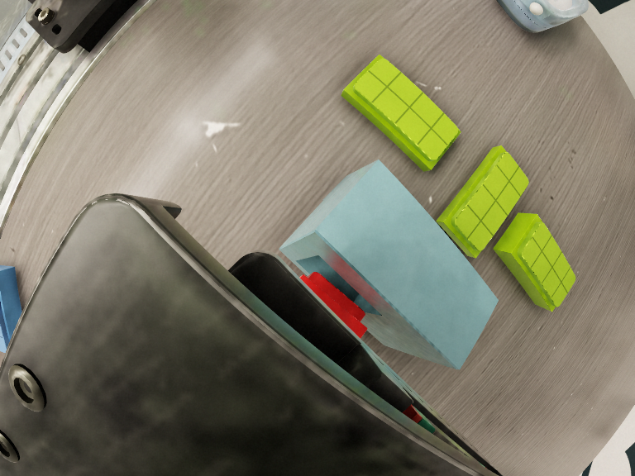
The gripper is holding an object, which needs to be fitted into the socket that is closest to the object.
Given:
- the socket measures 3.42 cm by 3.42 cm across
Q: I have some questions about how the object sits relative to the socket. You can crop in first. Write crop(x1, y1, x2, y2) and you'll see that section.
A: crop(250, 190, 440, 380)
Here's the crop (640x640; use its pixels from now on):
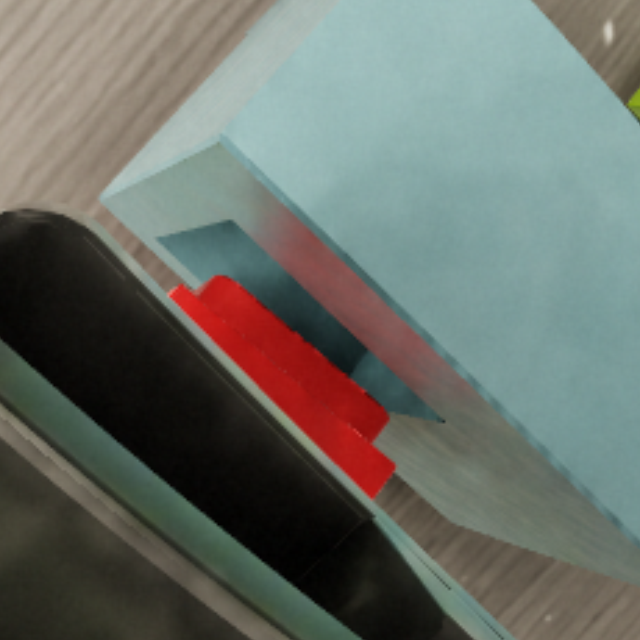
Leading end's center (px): [282, 353]
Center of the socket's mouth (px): [288, 323]
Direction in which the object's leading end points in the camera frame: [0.62, -0.71, 0.33]
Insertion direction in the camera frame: [0.63, -0.71, 0.30]
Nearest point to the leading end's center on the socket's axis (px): [273, 341]
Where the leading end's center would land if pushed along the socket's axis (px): [296, 335]
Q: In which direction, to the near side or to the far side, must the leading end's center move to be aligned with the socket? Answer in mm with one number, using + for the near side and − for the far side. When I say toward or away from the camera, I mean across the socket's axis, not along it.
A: 2
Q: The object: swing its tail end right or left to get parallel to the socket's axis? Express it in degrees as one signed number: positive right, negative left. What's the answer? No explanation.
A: -1
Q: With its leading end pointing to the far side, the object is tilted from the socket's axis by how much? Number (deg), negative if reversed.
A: 2
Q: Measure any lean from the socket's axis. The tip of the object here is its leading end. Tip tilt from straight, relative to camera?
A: 2° away from the camera.
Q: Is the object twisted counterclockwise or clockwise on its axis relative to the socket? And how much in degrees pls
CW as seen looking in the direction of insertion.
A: 9° counterclockwise
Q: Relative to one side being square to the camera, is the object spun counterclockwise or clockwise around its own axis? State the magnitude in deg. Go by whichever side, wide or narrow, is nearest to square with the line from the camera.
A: 9° clockwise
